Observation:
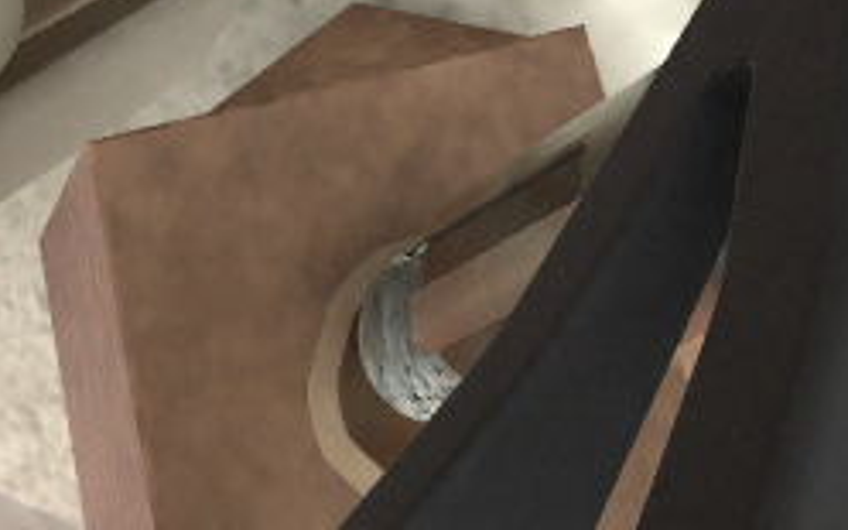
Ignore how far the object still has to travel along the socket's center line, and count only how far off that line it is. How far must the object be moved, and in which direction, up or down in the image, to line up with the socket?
4 mm down
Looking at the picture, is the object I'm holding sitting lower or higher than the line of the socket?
higher
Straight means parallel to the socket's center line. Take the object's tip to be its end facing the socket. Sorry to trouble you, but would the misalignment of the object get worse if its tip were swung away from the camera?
No
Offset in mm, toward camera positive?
1 mm
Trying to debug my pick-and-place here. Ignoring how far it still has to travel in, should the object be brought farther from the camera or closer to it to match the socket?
Farther
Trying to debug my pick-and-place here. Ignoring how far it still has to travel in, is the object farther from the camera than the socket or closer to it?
Closer
